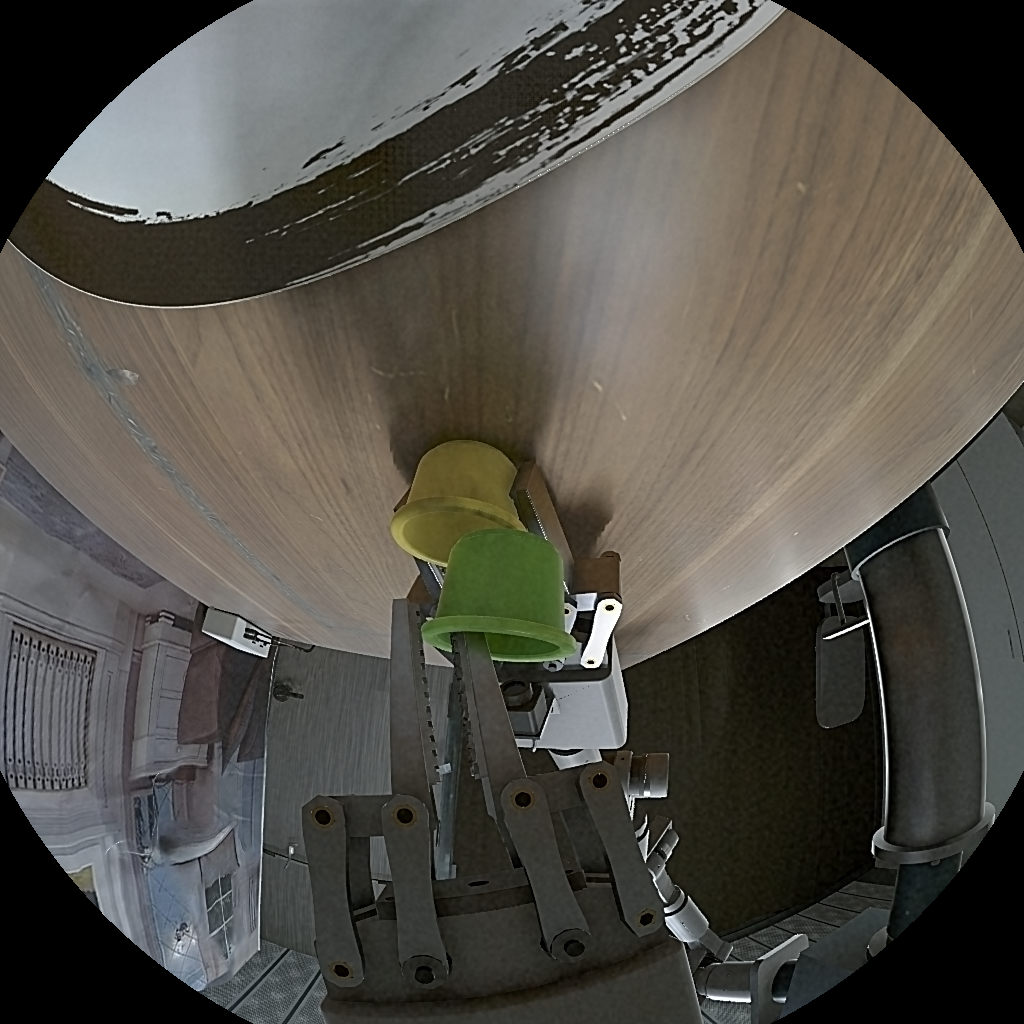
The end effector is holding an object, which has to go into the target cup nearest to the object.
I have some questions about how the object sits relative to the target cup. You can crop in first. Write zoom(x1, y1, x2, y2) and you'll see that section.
zoom(320, 310, 760, 750)
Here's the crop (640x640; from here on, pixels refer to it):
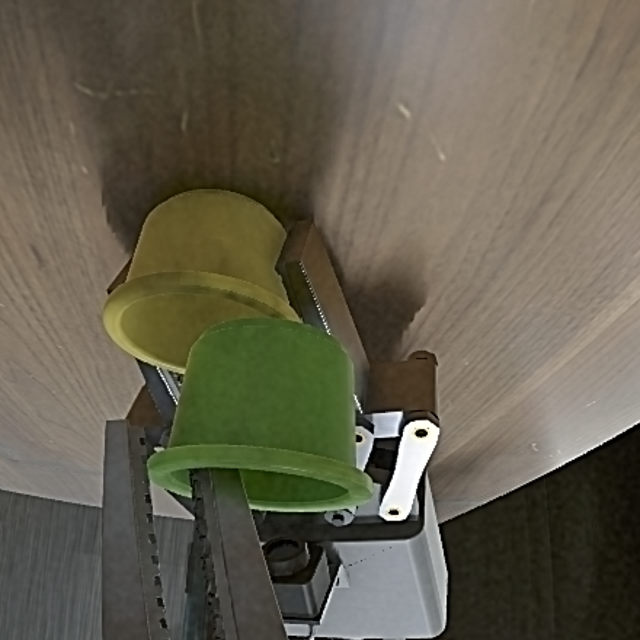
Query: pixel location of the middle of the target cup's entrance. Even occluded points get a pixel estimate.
[201, 338]
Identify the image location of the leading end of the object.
[272, 353]
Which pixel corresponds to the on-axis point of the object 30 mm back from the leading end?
[260, 473]
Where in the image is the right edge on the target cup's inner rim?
[284, 347]
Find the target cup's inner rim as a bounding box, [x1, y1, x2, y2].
[119, 294, 285, 372]
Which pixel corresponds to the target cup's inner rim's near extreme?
[200, 295]
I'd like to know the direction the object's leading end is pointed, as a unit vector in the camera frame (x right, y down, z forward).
[0.09, -0.85, 0.52]
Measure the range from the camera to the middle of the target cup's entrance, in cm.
15.6 cm
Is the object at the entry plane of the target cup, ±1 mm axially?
No
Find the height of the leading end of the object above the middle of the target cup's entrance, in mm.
8 mm
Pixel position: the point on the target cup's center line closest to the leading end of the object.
[197, 367]
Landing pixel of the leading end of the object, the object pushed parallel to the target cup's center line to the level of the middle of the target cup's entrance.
[274, 322]
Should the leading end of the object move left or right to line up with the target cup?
Left
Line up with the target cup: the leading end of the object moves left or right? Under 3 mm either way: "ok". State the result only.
Left
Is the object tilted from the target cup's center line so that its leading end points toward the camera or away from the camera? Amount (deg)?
0°
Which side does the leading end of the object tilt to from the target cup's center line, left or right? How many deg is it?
Right, 1°
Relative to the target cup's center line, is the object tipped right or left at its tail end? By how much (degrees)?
Left, 1°
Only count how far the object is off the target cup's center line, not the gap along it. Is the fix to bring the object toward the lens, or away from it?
Away from the lens, 13 mm.
